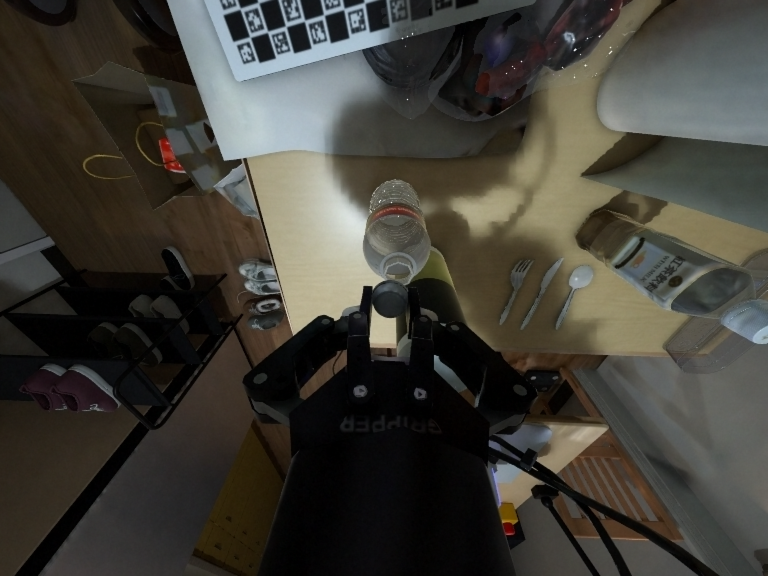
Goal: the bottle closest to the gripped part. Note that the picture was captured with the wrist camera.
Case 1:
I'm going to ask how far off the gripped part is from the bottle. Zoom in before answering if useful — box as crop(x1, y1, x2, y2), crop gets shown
crop(350, 240, 450, 340)
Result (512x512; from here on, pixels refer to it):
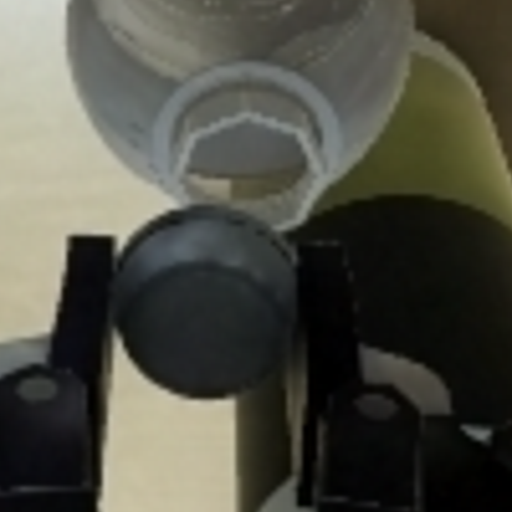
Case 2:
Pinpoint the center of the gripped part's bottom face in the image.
(206, 290)
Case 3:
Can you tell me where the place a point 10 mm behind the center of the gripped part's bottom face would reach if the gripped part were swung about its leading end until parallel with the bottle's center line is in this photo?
(206, 331)
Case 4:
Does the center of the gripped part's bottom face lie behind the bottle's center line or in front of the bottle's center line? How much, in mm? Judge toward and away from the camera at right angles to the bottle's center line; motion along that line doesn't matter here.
10 mm behind
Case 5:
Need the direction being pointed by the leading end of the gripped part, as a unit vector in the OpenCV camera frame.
[0.03, -0.51, 0.86]
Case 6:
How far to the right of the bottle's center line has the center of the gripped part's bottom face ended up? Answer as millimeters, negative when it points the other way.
-7
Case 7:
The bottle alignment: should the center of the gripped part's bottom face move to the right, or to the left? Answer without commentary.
right
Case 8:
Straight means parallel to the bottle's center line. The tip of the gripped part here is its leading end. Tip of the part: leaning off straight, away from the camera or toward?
Away
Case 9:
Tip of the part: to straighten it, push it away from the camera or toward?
Toward
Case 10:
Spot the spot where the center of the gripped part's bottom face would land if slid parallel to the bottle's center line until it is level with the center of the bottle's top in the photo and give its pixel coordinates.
(207, 232)
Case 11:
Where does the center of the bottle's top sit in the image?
(247, 179)
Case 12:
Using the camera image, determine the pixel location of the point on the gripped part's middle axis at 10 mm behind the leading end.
(206, 326)
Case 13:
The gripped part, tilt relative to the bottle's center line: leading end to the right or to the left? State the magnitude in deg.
0°
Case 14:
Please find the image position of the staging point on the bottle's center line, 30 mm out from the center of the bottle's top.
(252, 295)
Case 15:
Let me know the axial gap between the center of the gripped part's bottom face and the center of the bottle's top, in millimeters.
15
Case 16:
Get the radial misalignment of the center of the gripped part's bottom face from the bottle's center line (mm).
12
